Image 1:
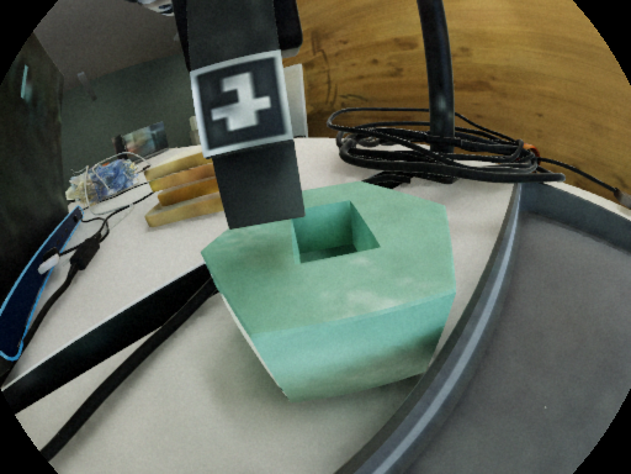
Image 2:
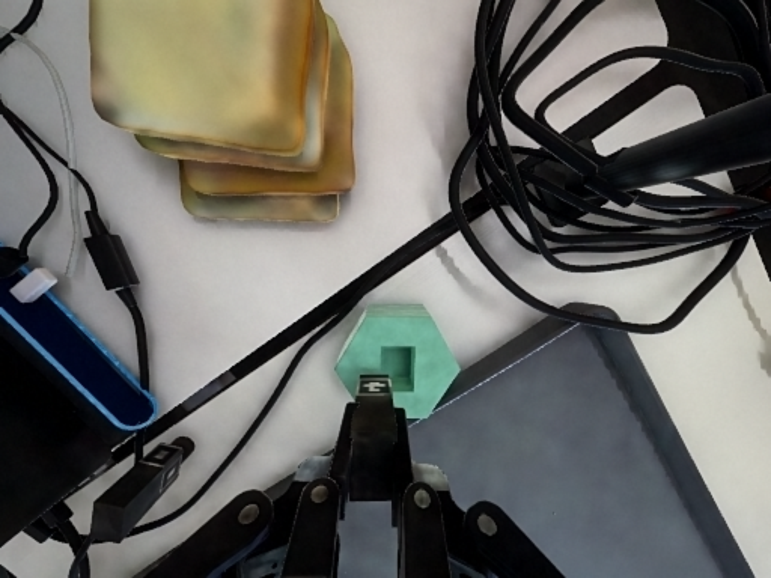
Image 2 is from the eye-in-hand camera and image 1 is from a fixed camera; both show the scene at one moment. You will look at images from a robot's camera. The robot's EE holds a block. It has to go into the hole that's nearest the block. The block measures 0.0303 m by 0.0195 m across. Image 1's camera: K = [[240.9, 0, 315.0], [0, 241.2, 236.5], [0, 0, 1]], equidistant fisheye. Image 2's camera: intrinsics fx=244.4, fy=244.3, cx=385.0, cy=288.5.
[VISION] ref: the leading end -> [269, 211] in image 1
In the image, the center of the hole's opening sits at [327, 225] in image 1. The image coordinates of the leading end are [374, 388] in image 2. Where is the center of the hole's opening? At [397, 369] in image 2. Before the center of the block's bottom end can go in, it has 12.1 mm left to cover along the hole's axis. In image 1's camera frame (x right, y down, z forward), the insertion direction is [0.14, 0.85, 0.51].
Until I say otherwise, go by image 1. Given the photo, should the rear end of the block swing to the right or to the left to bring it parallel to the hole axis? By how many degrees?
left, 1 deg

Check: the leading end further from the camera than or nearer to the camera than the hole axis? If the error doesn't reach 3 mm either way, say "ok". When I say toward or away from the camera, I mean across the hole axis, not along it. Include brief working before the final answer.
Image 1: leading end at [269, 211], hole at [327, 225]
Image 2: leading end at [374, 388], hole at [397, 369]
Let g be the gap along the axis, d the offset away from image 1's camera, and s the offset to the right in image 1
s ≈ -16.6 mm
In image 1 it looks 6.3 mm out along the axis: 0.88 g + 0.48 d + 0.06 s = 6.3
In image 2 it looks 10.1 mm out along the axis: 0.48 g - 0.87 d + 0.11 s = 10.1
Solving: g = 12.1 mm, d = -7.0 mm
=> nearer

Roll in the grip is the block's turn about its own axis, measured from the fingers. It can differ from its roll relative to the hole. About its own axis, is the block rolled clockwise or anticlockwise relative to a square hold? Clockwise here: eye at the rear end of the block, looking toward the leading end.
anticlockwise
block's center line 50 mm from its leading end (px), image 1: [241, 37]
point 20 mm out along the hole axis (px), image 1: [319, 167]
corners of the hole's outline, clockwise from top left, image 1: [289, 211], [350, 200], [381, 247], [294, 264]
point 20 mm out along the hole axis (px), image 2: [399, 385]
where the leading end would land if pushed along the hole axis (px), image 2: [374, 379]
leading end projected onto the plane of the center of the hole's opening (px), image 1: [278, 247]
